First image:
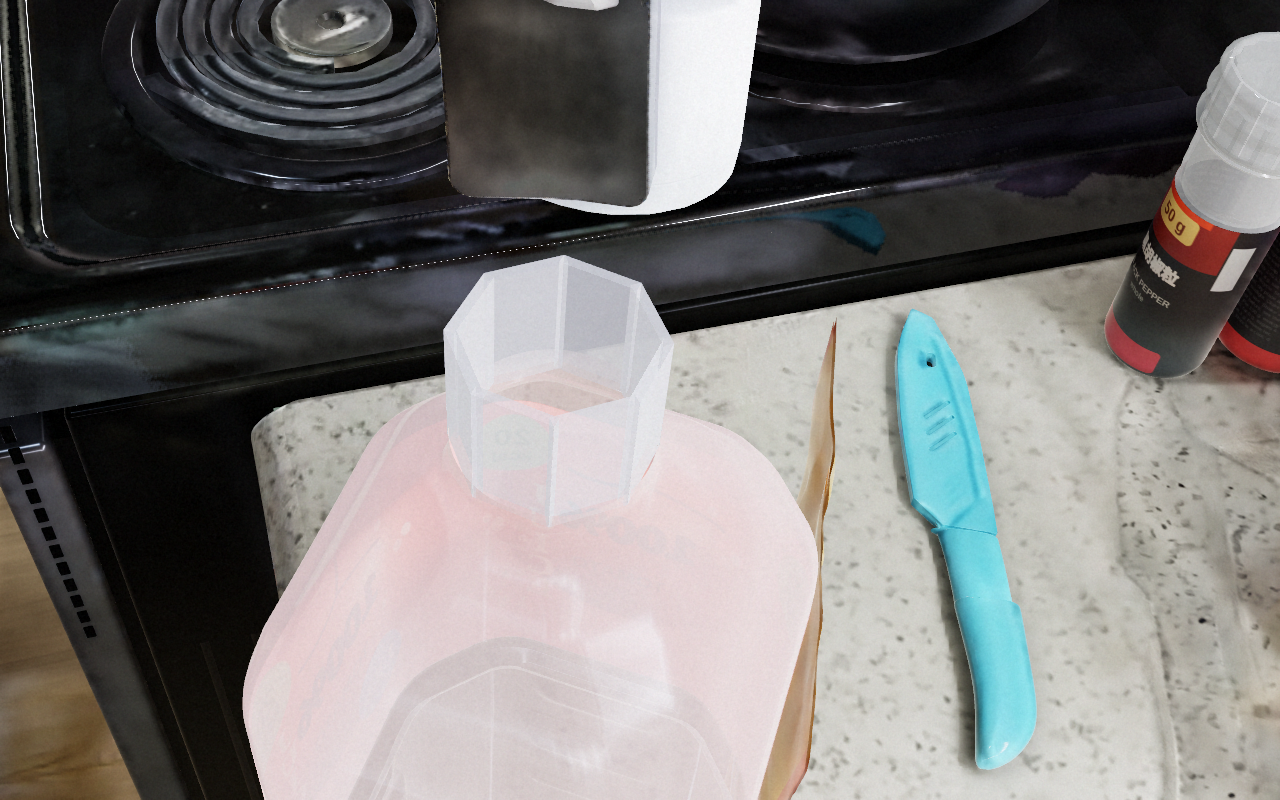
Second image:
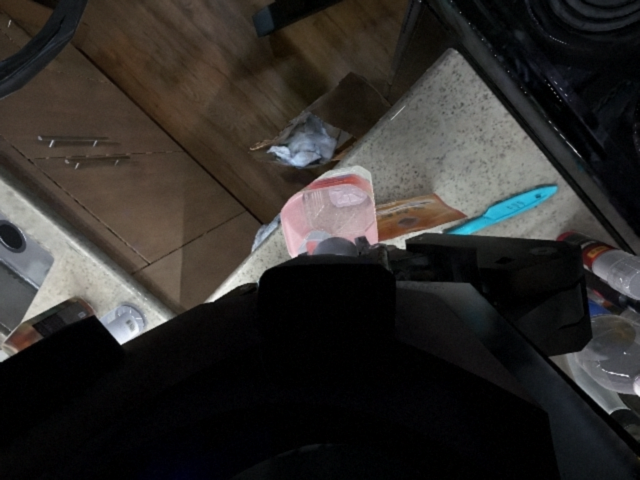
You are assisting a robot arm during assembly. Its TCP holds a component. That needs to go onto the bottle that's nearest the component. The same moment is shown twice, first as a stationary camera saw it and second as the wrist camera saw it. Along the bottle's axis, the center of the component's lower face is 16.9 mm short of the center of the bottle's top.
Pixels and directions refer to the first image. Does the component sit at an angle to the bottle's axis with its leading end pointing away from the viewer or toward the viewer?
Toward
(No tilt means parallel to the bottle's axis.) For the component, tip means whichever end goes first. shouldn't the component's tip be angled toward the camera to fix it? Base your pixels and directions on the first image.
no
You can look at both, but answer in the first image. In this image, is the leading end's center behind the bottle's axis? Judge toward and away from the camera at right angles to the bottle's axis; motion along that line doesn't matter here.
Yes
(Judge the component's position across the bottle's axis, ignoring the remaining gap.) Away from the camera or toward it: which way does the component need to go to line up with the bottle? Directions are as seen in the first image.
toward
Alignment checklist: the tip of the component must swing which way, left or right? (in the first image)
right
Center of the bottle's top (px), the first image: (559, 336)
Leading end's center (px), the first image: (600, 134)
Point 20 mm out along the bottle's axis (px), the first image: (566, 213)
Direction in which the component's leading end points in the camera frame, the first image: [-0.15, 0.73, 0.67]
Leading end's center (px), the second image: (335, 260)
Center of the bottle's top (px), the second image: (315, 255)
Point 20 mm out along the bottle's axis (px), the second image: (309, 267)
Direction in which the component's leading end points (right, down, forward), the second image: [0.01, -0.34, 0.94]
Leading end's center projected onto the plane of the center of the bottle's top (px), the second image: (338, 250)
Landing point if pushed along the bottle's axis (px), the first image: (593, 238)
